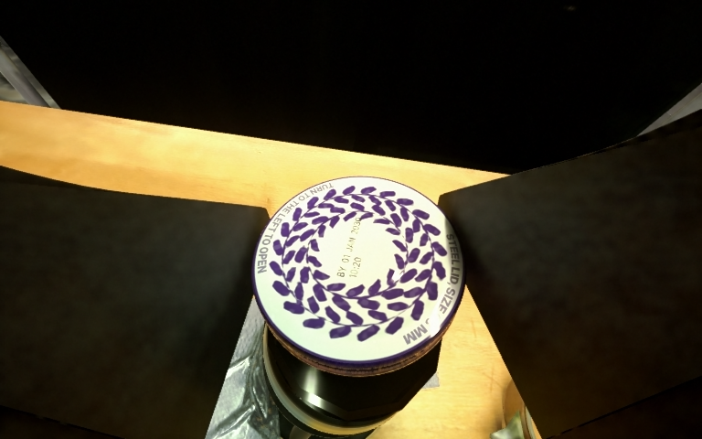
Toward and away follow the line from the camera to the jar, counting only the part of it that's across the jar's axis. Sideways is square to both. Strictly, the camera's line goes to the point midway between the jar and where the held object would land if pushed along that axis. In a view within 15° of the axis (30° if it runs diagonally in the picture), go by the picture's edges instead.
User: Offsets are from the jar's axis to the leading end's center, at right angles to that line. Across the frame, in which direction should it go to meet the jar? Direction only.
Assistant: right

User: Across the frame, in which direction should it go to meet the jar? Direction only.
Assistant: right

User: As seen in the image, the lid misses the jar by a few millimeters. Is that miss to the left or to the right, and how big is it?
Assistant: To the left, 7 mm

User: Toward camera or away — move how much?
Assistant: 11 mm toward the camera.

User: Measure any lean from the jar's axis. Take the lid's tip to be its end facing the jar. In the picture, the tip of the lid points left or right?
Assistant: right

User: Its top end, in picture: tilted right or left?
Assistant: left
